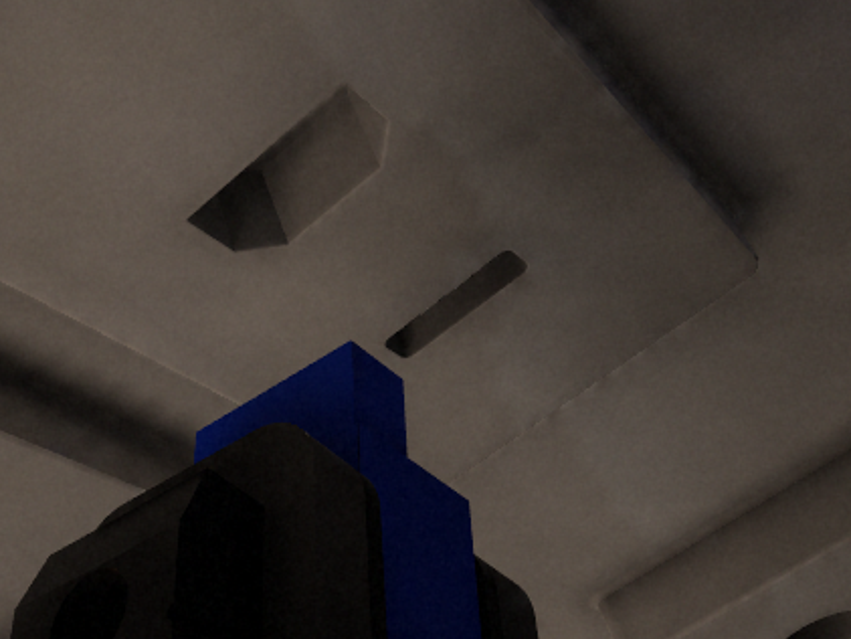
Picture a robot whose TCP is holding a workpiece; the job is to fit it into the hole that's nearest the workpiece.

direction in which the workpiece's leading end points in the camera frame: [0.00, -0.80, 0.60]
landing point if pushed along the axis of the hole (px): (236, 210)
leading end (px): (305, 413)
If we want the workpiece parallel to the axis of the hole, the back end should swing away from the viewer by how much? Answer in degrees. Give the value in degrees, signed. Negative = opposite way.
4.3
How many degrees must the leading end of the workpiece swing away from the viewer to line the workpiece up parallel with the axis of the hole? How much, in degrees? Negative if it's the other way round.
-4.3
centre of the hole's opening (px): (299, 182)
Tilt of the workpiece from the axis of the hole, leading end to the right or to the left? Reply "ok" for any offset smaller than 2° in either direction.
right
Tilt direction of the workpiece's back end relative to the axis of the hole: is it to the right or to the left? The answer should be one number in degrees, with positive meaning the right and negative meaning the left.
-14.8
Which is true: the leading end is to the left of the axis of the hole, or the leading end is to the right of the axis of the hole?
left
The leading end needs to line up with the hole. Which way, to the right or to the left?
right
